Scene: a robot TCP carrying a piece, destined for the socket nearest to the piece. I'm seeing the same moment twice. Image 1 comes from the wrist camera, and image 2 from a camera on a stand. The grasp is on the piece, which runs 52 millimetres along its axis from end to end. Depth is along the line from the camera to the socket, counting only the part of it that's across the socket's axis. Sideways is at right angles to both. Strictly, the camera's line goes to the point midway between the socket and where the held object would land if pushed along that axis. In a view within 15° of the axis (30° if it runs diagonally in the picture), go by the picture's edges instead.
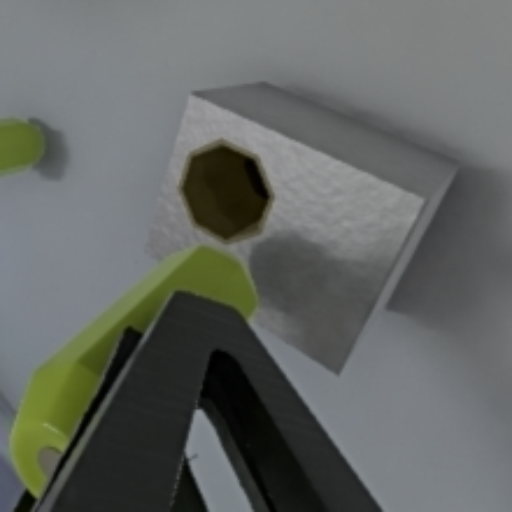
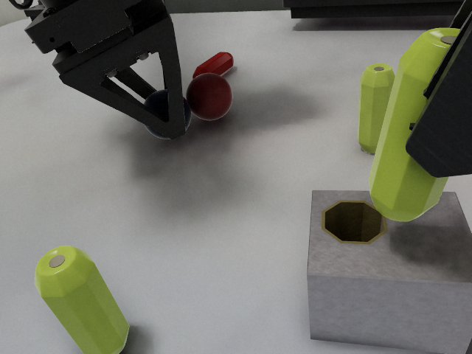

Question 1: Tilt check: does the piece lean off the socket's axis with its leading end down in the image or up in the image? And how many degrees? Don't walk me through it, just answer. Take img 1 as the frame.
7 deg up
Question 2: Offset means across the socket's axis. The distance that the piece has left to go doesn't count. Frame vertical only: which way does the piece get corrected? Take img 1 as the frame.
Toward the top
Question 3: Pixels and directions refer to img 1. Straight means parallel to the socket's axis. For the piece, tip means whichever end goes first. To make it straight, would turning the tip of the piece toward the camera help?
Yes
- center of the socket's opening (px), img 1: (223, 192)
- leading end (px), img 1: (220, 279)
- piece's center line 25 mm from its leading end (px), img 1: (160, 347)
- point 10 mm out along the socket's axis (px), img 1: (200, 203)
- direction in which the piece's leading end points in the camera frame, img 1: [0.48, -0.28, 0.83]
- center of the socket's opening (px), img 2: (353, 220)
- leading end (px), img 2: (396, 207)
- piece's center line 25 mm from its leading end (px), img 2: (419, 139)
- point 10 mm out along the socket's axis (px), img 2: (354, 199)
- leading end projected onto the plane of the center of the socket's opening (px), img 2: (391, 241)
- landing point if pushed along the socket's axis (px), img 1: (255, 255)
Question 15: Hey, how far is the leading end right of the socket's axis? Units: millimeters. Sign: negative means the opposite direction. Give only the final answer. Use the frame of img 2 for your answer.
12.8
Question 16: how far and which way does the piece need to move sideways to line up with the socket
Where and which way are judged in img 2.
12.8 mm left
